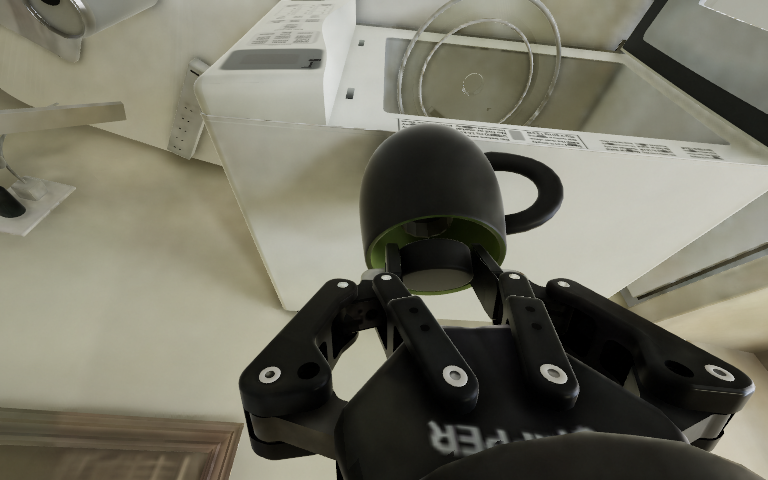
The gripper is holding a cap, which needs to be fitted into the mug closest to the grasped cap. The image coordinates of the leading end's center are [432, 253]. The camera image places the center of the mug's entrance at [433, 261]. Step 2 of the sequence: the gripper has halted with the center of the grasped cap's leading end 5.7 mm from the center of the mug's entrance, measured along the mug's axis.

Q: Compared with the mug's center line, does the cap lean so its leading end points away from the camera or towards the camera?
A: Towards
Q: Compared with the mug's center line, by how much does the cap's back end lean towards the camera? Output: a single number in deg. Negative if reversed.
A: -13
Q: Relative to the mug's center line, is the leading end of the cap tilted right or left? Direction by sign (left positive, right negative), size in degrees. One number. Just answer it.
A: -1
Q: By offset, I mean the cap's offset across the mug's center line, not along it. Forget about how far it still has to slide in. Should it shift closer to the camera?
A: No
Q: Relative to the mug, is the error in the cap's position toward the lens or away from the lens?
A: Toward the lens
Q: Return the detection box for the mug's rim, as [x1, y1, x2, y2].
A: [369, 217, 500, 292]
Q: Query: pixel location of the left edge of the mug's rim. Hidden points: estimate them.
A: [371, 267]
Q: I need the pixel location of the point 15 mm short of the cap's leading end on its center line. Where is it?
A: [434, 277]
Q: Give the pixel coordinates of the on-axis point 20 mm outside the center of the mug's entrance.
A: [436, 289]
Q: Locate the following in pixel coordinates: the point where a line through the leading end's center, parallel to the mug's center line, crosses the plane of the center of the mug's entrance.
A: [431, 245]
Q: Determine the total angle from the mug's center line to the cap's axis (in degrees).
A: 13°
